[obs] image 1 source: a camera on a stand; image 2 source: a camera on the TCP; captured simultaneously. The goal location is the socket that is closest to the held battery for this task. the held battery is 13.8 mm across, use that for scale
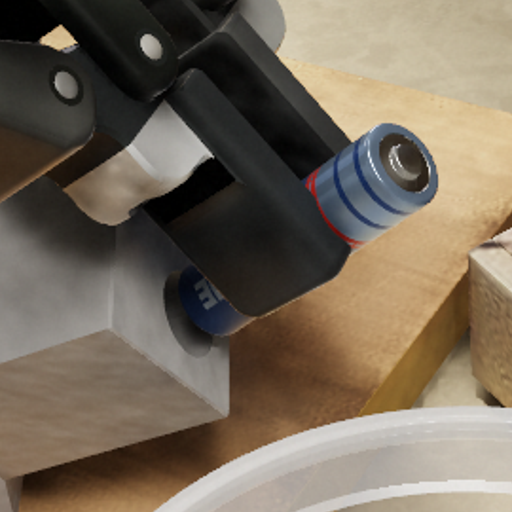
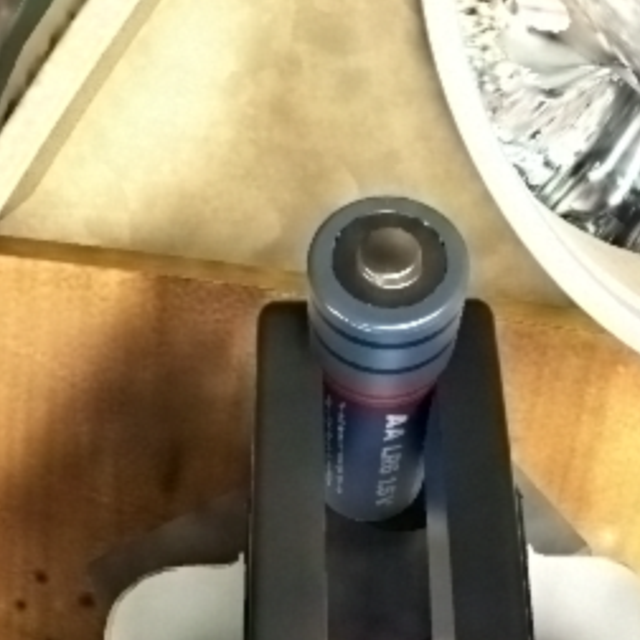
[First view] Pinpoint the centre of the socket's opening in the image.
[188, 314]
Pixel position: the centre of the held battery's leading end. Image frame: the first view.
[210, 299]
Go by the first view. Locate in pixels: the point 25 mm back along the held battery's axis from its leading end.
[302, 234]
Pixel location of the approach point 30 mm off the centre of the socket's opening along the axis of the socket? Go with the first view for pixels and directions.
[349, 262]
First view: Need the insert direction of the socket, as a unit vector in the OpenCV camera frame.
[-0.83, 0.27, 0.49]
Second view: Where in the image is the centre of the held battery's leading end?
[368, 471]
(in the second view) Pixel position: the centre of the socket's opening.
[406, 484]
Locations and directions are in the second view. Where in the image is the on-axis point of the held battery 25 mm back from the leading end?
[377, 384]
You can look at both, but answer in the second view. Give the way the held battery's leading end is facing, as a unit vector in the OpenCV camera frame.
[0.01, 0.46, 0.89]
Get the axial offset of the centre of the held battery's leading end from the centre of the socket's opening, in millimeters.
2.4 mm
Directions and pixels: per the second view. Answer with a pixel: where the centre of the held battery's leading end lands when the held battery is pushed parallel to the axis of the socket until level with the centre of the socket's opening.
[371, 483]
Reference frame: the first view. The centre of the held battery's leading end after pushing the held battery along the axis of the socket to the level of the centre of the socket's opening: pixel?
[198, 303]
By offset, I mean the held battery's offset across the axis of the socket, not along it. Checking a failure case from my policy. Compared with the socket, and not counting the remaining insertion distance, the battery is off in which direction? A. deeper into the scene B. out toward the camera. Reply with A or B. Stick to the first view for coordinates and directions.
A
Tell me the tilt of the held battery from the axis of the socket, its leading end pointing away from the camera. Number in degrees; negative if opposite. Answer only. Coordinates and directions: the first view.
19
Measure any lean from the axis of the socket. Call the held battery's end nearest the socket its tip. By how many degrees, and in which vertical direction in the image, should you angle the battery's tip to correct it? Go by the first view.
12° up
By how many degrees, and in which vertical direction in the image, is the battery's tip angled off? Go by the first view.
12° down
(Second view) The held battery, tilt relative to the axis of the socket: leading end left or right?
left
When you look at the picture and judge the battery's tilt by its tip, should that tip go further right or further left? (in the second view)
The tip should go further right.
